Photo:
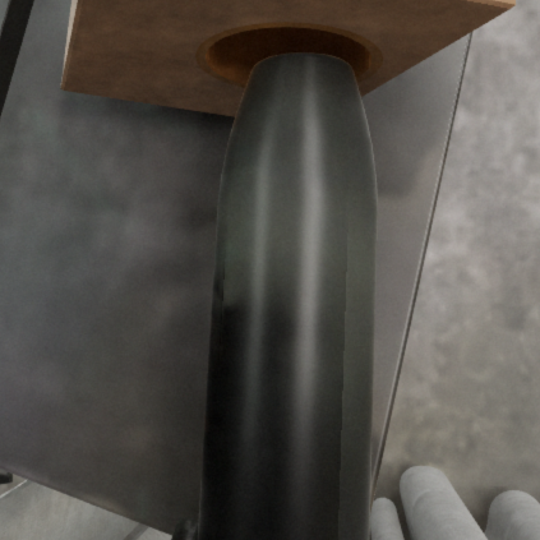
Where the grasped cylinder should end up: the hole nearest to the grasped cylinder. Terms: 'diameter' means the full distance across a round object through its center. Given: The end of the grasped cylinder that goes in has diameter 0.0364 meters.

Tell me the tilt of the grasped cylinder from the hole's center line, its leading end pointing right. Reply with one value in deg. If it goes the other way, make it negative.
-1
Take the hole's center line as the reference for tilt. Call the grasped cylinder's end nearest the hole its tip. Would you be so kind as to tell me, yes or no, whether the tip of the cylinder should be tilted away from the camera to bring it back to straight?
Yes
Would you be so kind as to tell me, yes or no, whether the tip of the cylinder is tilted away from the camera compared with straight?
No
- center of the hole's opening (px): (286, 62)
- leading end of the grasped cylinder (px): (301, 65)
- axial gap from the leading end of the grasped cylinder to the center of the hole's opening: 1.1 mm
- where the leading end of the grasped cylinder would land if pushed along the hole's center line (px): (302, 61)
